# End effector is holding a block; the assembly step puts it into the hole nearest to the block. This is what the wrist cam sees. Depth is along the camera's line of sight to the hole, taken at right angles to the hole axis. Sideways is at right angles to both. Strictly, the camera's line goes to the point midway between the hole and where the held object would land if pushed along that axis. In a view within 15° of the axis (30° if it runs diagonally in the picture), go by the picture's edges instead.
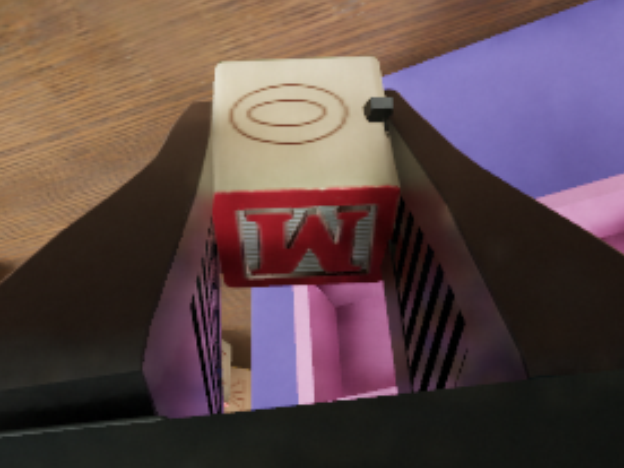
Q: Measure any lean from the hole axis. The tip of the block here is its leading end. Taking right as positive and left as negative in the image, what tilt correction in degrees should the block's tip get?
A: 21.2°
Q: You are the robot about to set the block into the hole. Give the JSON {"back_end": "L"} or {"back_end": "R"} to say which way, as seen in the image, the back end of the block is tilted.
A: {"back_end": "R"}
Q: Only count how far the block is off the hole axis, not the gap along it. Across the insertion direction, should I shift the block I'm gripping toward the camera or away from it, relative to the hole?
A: I should shift it toward the camera.
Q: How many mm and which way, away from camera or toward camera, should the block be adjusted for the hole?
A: 5 mm toward the camera.
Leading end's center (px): (301, 219)
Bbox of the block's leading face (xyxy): [225, 158, 385, 289]
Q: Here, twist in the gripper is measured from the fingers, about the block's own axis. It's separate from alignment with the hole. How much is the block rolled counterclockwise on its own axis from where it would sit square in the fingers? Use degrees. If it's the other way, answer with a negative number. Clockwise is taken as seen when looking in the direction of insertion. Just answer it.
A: 0.1
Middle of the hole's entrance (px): (373, 321)
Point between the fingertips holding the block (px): (297, 124)
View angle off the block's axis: 34.3 degrees
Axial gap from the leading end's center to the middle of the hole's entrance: 38 mm
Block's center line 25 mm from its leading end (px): (300, 137)
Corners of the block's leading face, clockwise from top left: (228, 163), (368, 158), (385, 283), (225, 289)
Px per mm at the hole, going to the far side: 3.8
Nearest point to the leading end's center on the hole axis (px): (303, 245)
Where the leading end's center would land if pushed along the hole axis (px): (370, 298)
